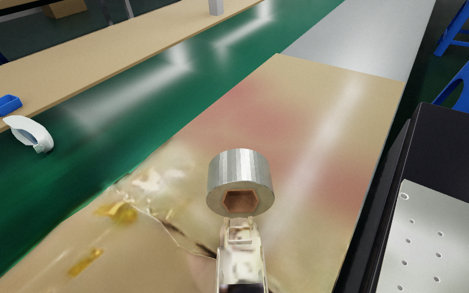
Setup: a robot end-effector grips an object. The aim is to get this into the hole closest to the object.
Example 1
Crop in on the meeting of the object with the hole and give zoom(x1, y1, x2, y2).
zoom(130, 83, 340, 293)
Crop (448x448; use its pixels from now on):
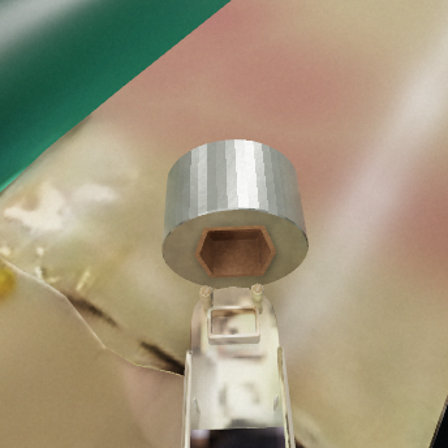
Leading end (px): [232, 288]
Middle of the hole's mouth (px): [235, 253]
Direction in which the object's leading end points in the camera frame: [-0.02, -0.72, 0.69]
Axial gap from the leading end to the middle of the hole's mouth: 28 mm
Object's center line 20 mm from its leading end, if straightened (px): [234, 346]
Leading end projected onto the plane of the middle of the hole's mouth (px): [229, 222]

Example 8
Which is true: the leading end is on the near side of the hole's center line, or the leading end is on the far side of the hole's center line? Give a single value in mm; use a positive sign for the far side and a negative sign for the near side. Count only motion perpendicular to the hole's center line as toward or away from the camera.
-22

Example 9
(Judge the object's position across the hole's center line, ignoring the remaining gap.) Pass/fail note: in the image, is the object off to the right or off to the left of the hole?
Off to the left

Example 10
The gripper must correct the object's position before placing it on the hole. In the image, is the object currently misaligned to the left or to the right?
To the left

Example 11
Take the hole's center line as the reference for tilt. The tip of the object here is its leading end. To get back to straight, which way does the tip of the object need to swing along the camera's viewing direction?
Away from the camera

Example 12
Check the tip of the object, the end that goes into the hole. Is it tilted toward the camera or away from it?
Toward the camera

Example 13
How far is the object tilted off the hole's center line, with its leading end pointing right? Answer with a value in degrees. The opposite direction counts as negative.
0

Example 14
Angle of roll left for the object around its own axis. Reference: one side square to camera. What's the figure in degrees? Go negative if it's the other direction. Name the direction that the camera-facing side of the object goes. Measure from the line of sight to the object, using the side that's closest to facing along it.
+1
